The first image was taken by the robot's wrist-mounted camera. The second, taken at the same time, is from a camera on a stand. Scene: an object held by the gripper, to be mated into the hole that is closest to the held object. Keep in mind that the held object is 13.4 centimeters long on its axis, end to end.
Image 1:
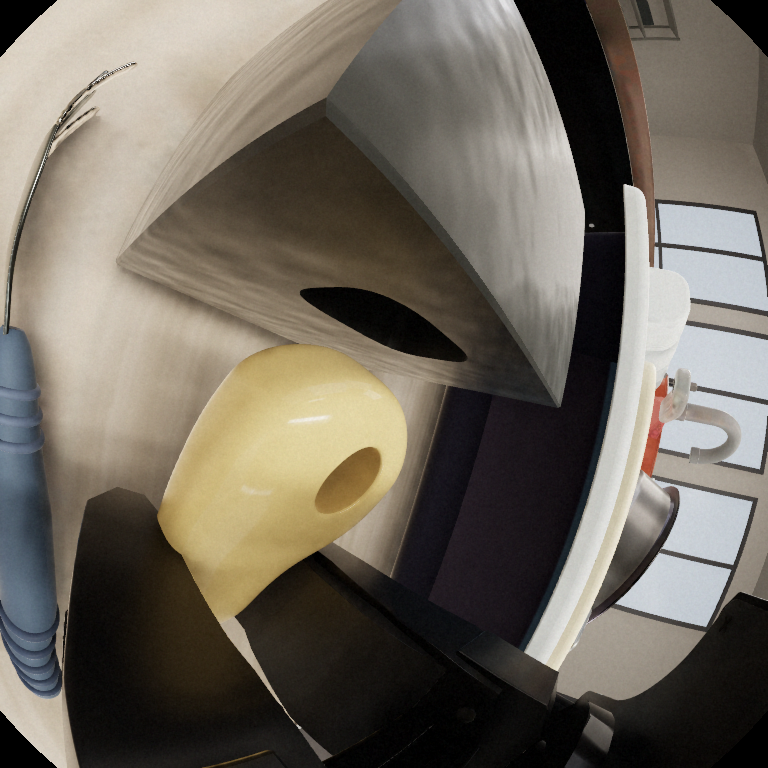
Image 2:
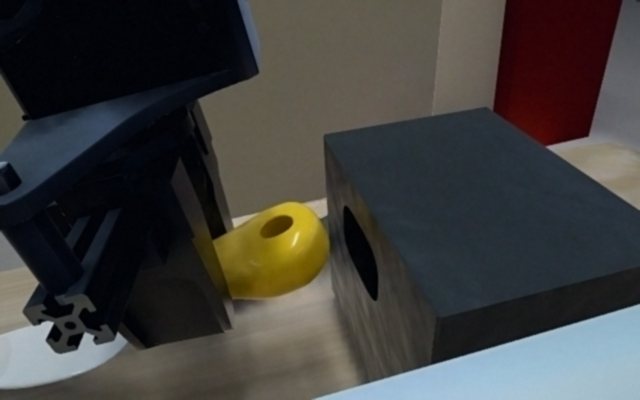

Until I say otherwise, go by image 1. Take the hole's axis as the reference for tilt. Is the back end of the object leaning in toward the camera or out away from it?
away
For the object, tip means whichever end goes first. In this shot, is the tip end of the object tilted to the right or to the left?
It's tilted to the right.
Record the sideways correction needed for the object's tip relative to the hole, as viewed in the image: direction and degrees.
Left, 20°
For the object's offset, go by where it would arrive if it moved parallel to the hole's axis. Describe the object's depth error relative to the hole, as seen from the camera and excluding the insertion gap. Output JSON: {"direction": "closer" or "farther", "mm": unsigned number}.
{"direction": "closer", "mm": 8.0}
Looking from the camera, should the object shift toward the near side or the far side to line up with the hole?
Far side
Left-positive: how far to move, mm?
-1.8 mm
